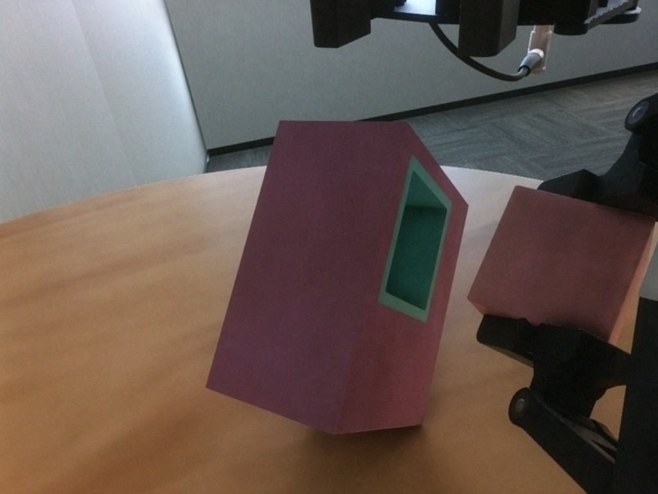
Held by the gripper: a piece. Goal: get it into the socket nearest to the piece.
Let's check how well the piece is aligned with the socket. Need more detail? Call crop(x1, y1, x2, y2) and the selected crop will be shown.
crop(240, 70, 650, 480)
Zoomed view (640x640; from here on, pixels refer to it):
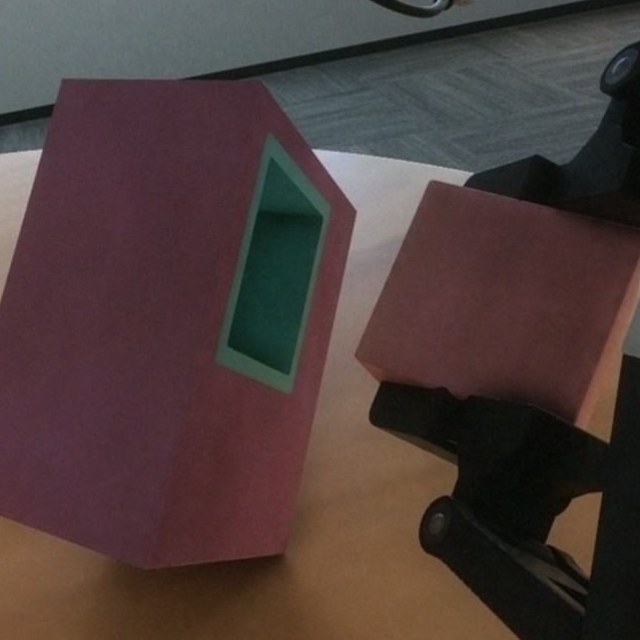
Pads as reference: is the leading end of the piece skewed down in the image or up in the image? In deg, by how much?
0°
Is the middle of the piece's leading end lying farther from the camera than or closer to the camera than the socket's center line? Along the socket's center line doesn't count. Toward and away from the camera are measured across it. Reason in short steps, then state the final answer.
Leading end at (408, 295), socket at (280, 274)
Gap along the axis ≈ 22.0 mm
Pushed straight in, it lands at (283, 278)
Its miss has a component of 3.4 px farther from the camera
Scale that way ≈ 2.0 px/mm
Offset = 3.4 / 2.0 = 1.7 mm
Answer: farther
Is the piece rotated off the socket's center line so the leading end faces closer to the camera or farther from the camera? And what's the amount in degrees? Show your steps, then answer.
If it were straight, the piece would be seen about 78° from end-on
It's seen about 75° from end-on
Its rear end leans 78 - 75 = 3° closer to the camera, so its leading end points farther from the camera
Answer: farther, 3°
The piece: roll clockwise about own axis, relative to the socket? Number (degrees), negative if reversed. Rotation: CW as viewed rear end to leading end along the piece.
4
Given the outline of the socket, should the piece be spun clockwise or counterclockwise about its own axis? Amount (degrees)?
counterclockwise, 4°
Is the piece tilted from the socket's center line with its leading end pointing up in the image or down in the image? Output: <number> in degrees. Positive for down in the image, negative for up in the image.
-10
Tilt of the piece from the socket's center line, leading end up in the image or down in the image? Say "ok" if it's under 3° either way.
up
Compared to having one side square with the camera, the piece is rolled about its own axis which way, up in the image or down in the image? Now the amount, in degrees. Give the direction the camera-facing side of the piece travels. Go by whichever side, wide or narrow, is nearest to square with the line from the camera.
up, 14°
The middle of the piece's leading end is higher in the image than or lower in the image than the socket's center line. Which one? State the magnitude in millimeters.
lower, 0.6 mm
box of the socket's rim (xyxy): [226, 155, 323, 376]
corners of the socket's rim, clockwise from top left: (270, 155), (323, 217), (289, 376), (226, 346)
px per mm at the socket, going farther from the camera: 2.0
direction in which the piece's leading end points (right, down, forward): [-0.78, -0.30, 0.54]
